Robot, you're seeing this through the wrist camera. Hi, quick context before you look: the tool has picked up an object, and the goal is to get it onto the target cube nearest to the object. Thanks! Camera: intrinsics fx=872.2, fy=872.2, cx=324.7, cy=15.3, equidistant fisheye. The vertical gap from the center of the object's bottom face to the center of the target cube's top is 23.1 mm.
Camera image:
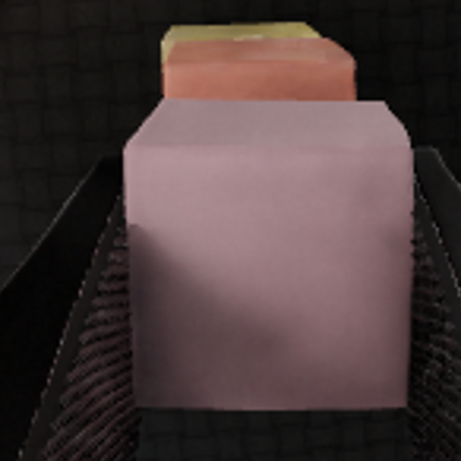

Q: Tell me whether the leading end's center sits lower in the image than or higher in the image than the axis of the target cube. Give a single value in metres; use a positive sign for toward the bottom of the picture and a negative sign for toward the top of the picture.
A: +0.003
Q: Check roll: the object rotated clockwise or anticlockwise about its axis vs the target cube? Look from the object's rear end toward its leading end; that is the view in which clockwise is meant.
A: Clockwise
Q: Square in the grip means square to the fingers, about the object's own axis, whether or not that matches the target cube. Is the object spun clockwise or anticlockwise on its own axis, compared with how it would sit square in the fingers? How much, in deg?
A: Clockwise, 1°
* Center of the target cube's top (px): (262,155)
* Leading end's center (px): (272,207)
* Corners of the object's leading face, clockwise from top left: (160,97), (385,100), (379,307), (165,306)
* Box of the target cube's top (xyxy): [161, 56, 358, 250]
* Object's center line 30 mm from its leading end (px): (271,276)
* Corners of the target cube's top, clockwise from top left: (161,62), (356,56), (358,241), (171,250)
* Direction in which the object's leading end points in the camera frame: [-0.05, -0.07, 1.00]
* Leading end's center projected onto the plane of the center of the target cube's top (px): (265,170)
